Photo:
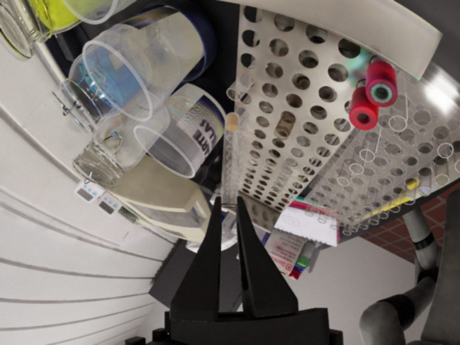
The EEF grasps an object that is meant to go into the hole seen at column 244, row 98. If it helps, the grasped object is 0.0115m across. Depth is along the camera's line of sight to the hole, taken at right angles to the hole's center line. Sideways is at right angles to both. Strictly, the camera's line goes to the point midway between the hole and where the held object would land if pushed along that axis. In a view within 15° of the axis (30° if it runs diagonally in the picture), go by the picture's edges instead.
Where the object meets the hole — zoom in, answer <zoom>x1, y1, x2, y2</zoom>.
<zoom>170, 70, 280, 180</zoom>
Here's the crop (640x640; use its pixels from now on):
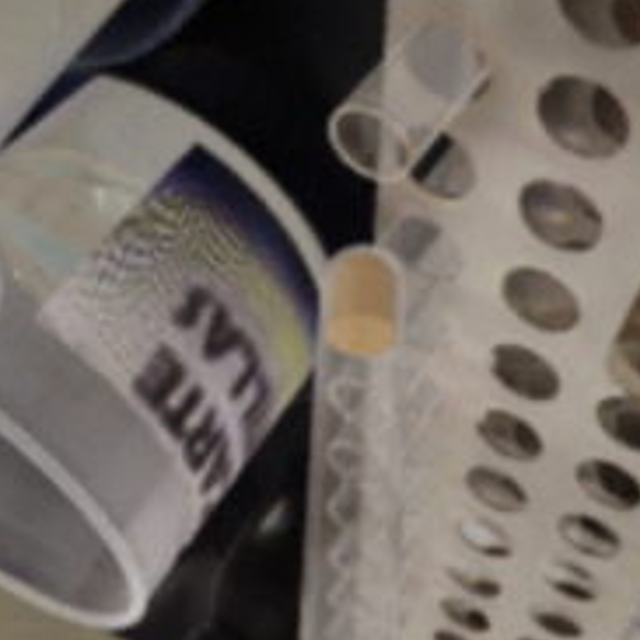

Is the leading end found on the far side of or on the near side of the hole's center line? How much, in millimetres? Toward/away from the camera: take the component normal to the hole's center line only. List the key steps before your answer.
Leading end at (364, 253), hole at (434, 162)
Gap along the axis ≈ 15.3 mm
Pushed straight in, it lands at (416, 188)
Its miss has a component of 31.1 px to the far side
Scale that way ≈ 4.53 px/mm
Offset = 31.1 / 4.53 = 6.9 mm
Answer: 6.9 mm to the far side

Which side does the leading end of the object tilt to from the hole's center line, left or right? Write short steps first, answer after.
Leading end at (364, 253)
50 mm back along its center line: (351, 586)
If it were straight, that would be at (158, 524)
The difference has a component of 190.2 px right
At about 8.38 px/mm, that's 190.2 / 8.38 = 22.7 mm
Its rear end leans asin(22.7 / 50) = 27° that way, so its leading end points left
Answer: left

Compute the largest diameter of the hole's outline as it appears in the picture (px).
91

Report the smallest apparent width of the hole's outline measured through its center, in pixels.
60

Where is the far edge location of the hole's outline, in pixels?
(416, 185)

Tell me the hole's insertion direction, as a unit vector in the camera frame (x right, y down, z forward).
[0.50, -0.78, 0.39]

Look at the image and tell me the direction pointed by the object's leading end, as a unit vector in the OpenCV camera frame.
[0.04, -0.92, 0.38]

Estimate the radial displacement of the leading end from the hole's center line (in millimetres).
6.9
